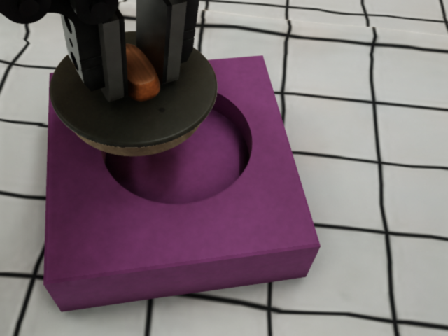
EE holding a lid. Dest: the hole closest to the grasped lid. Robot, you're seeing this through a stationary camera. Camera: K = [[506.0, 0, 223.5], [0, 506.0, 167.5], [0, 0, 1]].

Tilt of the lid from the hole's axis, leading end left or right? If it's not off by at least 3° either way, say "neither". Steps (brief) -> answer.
Leading end at (137, 104)
20 mm back along its center line: (133, 64)
If it were straight, that would be at (132, 66)
The difference has a component of 1.7 px right
At about 2.88 px/mm, that's 1.7 / 2.88 = 0.6 mm
Its rear end leans asin(0.6 / 20) = 2° that way, so its leading end points left
Final answer: neither

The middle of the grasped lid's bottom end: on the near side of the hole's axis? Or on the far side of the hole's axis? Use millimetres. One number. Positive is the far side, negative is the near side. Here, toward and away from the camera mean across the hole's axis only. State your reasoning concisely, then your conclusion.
Leading end at (137, 104), hole at (177, 138)
Gap along the axis ≈ 16.1 mm
Pushed straight in, it lands at (140, 130)
Its miss has a component of 10.9 px to the far side
Scale that way ≈ 1.93 px/mm
Offset = 10.9 / 1.93 = 5.6 mm
Final answer: 5.6

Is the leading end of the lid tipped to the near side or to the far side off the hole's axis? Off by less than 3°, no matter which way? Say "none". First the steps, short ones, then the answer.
Leading end at (137, 104)
20 mm back along its center line: (133, 64)
If it were straight, that would be at (132, 66)
The difference has a component of 2.7 px to the far side
At about 2.02 px/mm, that's 2.7 / 2.02 = 1.3 mm
Its rear end leans asin(1.3 / 20) = 4° that way, so its leading end points to the near side
Final answer: near side
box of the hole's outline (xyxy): [100, 83, 251, 203]
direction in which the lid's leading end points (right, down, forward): [-0.07, 0.62, 0.78]
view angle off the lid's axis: 45°
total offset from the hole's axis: 15.6 mm
